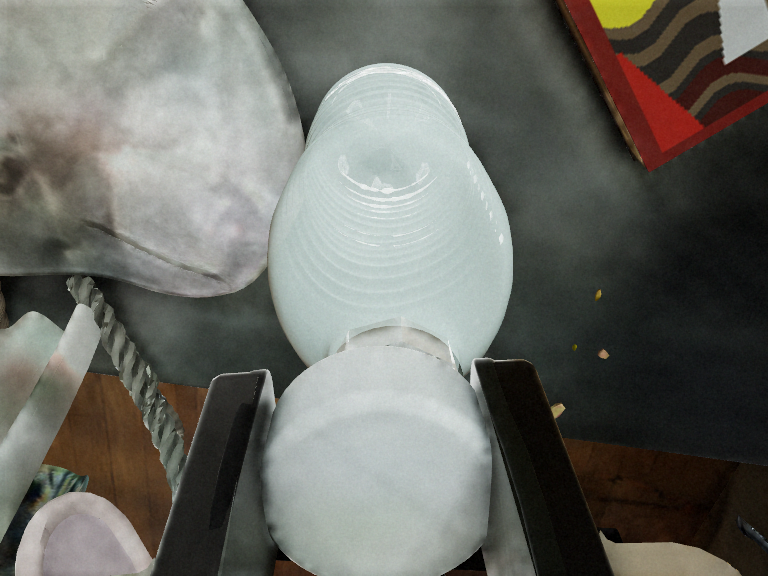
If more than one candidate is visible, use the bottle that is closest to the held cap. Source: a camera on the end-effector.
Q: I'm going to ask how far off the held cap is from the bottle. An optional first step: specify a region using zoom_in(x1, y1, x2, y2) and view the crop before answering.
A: zoom_in(190, 136, 630, 576)
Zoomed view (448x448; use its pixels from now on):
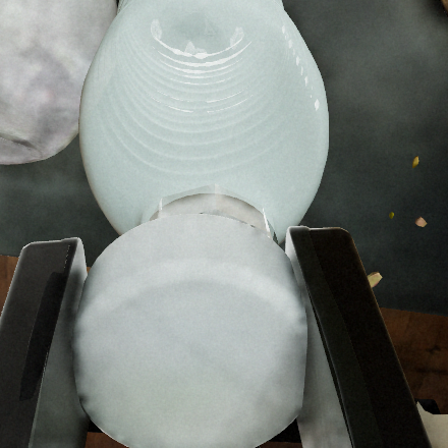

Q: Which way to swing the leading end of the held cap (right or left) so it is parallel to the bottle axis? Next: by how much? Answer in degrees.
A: 1° right

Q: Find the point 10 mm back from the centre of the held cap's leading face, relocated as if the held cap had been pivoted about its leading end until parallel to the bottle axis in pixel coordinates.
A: (193, 368)

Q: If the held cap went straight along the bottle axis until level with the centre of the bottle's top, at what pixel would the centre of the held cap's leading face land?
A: (191, 220)

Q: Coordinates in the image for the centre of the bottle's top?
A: (208, 271)

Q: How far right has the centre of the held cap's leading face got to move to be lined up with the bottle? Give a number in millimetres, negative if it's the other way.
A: +2.5

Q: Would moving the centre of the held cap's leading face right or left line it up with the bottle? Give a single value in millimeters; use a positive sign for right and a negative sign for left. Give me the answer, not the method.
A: +2.5

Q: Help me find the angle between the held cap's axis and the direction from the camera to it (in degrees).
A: 37

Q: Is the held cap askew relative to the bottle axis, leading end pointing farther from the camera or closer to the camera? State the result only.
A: farther

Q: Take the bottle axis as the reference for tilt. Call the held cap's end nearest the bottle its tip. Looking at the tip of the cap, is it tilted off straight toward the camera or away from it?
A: Away

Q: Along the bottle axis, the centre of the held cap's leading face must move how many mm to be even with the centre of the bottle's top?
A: 21.6 mm

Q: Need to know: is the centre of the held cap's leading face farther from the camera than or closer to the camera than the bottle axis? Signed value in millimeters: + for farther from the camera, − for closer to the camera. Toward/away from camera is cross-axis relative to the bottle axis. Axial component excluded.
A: -10.3

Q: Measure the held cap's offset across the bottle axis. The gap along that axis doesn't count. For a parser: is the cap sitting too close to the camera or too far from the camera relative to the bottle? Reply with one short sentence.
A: It is too close to the camera.

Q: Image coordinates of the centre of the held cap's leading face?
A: (193, 310)

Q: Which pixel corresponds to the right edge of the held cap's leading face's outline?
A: (304, 306)
